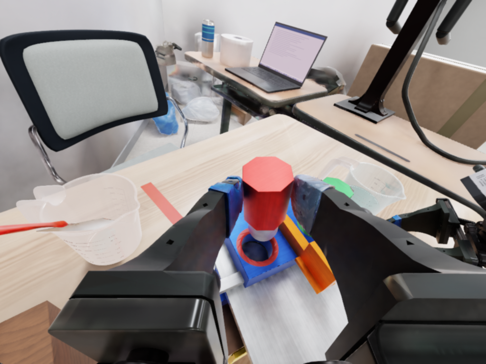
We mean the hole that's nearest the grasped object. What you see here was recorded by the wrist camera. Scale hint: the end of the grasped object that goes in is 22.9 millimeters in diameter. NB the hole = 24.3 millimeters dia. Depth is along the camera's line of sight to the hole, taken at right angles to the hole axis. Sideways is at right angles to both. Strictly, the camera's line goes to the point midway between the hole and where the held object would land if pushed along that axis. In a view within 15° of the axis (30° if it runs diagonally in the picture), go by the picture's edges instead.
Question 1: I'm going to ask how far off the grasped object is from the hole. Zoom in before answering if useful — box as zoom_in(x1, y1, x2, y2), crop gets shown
zoom_in(180, 150, 330, 300)
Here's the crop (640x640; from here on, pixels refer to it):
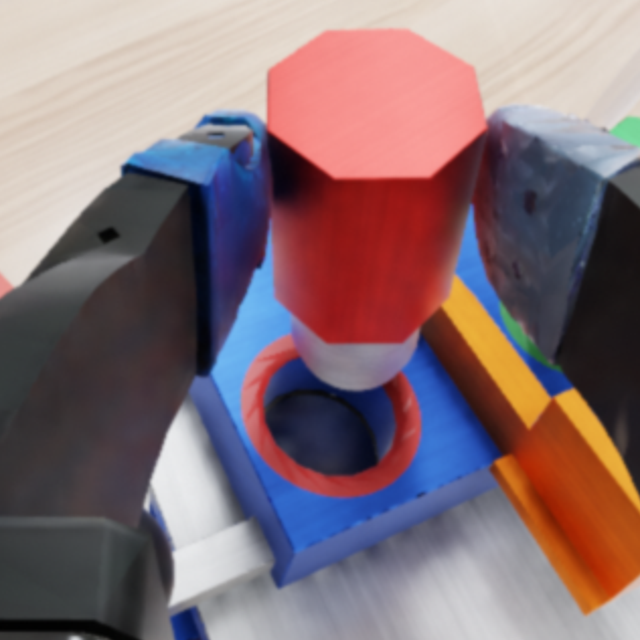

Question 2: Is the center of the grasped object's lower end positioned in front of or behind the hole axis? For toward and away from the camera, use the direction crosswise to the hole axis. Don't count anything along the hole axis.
behind
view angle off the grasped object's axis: 29°
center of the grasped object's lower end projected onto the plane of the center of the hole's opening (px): [346, 356]
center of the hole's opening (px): [331, 407]
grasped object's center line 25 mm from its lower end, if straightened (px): [386, 254]
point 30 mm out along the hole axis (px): [371, 308]
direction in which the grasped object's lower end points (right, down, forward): [0.03, 0.68, 0.74]

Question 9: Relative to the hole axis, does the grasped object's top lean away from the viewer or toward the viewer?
toward

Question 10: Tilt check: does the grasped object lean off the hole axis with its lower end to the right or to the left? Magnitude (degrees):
right, 8°

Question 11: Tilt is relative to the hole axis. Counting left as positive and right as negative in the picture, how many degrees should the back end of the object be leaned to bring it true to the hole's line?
-8°
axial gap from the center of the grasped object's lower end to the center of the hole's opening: 5.4 mm
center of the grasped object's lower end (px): [353, 340]
